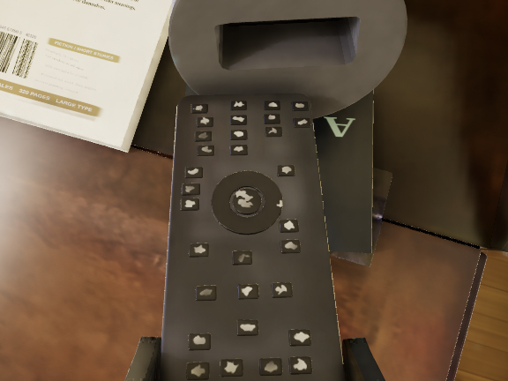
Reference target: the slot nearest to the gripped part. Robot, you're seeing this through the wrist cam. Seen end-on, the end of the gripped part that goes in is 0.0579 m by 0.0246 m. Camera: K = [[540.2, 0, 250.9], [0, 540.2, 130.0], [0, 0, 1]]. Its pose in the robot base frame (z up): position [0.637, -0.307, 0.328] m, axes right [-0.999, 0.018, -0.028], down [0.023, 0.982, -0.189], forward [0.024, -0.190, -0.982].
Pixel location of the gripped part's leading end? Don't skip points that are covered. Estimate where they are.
(243, 109)
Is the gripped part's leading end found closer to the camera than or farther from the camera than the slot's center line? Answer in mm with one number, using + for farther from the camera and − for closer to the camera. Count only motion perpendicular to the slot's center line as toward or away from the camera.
30.5
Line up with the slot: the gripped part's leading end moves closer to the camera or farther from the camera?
Closer
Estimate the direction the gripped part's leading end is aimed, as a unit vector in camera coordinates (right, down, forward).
[-0.03, -0.80, 0.60]
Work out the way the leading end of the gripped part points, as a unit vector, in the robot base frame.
[0.03, -0.90, -0.43]
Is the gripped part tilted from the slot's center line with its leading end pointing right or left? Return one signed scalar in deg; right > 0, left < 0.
-0.3
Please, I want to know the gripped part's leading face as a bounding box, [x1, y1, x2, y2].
[181, 91, 305, 125]
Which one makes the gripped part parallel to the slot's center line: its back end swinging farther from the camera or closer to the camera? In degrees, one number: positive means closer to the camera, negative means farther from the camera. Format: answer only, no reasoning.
4.5
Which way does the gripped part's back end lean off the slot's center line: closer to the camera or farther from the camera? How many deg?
4.5° farther
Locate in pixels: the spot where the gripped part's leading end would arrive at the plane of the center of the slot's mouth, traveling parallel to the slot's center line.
(243, 98)
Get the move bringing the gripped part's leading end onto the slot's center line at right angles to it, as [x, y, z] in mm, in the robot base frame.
[-19.5, -15.9, 26.6]
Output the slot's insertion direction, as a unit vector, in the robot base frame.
[0.02, -0.86, -0.50]
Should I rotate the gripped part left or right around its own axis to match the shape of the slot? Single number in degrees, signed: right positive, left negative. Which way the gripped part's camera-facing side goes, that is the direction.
-2.8
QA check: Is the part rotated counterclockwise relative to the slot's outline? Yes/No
No
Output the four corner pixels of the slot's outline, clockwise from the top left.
(213, 23), (361, 16), (354, 64), (219, 70)
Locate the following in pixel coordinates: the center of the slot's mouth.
(287, 44)
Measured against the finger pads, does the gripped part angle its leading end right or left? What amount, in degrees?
1.2° left
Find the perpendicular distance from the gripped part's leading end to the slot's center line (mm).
36.6
